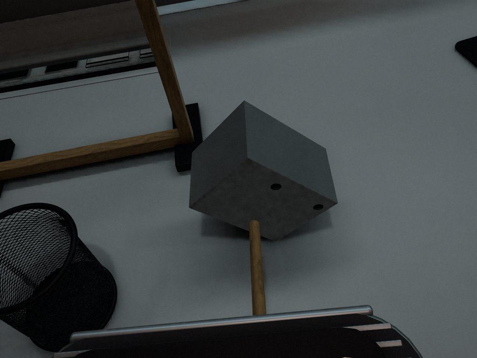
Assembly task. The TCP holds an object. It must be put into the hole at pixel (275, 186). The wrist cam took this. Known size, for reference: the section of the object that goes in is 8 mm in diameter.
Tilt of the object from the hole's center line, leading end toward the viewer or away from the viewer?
Away

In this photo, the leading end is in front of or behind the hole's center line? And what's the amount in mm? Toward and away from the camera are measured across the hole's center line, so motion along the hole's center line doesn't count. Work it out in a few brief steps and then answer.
Leading end at [254, 223], hole at [275, 186]
Gap along the axis ≈ 30.2 mm
Pushed straight in, it lands at [252, 191]
Its miss has a component of 2.4 px away from the viewer
Scale that way ≈ 0.76 px/mm
Offset = 2.4 / 0.76 = 3.2 mm
Final answer: Behind, 3.2 mm
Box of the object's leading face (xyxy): [248, 219, 259, 227]
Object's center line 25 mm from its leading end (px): [255, 245]
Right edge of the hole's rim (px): [281, 186]
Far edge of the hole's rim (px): [276, 190]
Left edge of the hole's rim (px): [270, 187]
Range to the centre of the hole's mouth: 32.1 cm
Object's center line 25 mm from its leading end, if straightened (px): [255, 253]
